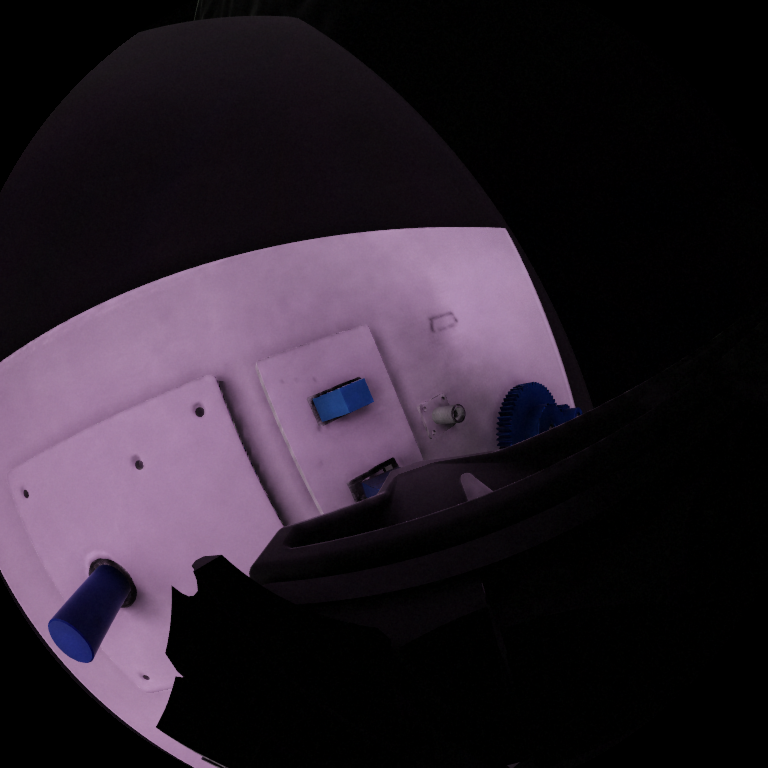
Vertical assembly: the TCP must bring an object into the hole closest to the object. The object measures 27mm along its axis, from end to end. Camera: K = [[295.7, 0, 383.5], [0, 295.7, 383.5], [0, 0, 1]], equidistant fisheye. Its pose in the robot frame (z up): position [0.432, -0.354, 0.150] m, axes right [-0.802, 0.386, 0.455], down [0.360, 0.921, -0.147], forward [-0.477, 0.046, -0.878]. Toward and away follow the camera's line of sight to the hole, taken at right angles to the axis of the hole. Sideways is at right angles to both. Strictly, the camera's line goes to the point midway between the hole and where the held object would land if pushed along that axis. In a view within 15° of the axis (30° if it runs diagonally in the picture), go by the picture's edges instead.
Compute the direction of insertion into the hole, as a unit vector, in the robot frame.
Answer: [0.00, 0.00, -1.00]

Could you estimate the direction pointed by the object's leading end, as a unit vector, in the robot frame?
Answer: [0.03, -0.02, -1.00]

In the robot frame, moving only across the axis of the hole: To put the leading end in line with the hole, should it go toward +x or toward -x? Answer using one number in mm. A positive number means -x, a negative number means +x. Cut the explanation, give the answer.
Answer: -0.5

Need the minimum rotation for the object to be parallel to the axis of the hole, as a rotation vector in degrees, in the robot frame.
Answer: [1, 2, 0]

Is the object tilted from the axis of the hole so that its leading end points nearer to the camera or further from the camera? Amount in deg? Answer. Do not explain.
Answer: nearer, 2°

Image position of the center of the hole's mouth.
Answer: (378, 484)

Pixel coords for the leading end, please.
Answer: (382, 484)

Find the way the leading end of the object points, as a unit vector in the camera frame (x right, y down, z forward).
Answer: [-0.49, 0.14, 0.86]

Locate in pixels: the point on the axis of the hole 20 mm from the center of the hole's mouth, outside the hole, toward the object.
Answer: (403, 493)

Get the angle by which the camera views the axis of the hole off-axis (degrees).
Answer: 28°

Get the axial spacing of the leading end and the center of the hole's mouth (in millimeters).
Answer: 3.0 mm

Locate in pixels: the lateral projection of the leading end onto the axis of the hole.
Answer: (381, 485)

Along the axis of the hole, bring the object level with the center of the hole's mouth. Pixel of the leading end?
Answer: (378, 483)

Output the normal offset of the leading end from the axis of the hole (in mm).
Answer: 0.6 mm
